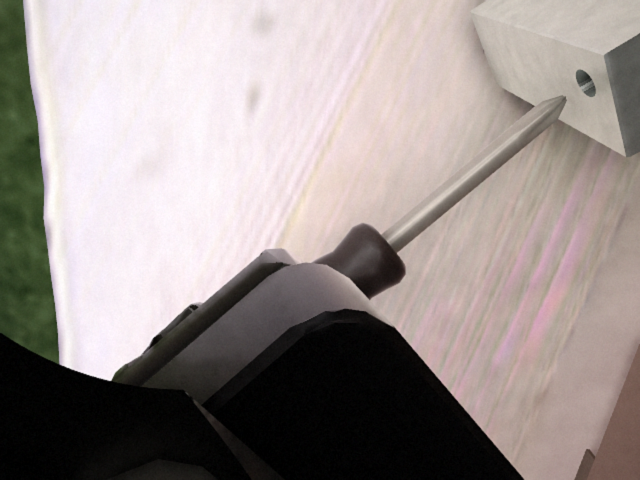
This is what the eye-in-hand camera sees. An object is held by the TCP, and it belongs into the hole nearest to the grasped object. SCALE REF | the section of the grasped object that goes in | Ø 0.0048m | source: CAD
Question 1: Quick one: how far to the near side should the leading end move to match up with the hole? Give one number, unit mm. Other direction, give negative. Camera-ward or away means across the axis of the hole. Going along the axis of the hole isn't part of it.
+5.4
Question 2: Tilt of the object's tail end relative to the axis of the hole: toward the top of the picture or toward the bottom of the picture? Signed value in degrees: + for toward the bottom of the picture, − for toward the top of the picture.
+10
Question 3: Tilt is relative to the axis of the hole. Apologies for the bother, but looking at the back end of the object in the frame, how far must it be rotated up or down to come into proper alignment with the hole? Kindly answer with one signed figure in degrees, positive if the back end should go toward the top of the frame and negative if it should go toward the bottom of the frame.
+10°
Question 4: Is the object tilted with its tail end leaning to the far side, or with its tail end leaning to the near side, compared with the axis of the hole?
Near side
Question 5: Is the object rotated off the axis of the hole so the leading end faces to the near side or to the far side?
Far side
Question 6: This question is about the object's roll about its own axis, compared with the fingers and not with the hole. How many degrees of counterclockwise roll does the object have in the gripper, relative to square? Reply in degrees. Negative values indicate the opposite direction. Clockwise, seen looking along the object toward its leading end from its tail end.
-18
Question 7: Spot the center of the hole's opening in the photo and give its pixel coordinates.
(585, 83)
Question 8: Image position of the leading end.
(565, 97)
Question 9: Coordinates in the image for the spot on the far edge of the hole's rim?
(579, 87)
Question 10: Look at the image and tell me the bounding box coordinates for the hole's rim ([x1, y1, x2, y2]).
[575, 69, 595, 97]
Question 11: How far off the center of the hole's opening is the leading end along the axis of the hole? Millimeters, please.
2.1 mm
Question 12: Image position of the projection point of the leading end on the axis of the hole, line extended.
(575, 89)
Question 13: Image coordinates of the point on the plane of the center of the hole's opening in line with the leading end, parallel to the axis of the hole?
(575, 91)
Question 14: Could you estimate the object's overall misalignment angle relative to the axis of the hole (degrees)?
12°
